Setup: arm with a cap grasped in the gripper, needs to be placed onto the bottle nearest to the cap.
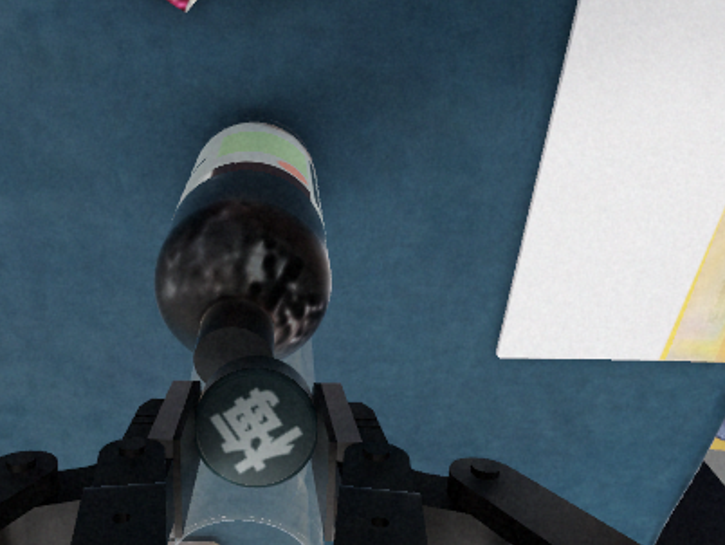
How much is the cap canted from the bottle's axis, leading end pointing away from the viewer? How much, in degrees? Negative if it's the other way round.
20.8

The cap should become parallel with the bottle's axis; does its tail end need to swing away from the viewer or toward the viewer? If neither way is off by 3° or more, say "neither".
away

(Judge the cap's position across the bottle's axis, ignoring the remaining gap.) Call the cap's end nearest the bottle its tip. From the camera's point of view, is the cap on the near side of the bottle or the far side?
The near side.

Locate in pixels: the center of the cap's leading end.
[256, 411]

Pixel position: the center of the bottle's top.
[233, 361]

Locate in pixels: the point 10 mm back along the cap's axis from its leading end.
[256, 424]

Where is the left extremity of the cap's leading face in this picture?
[198, 406]

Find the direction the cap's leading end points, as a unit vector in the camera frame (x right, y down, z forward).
[0.00, -0.16, 0.99]

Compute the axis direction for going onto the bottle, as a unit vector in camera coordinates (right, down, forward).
[0.02, -0.50, 0.86]

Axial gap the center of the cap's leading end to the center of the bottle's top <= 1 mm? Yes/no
no

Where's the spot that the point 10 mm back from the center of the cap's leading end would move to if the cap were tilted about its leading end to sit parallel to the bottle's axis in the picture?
[255, 437]

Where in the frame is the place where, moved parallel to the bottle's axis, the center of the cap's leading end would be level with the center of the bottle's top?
[259, 352]
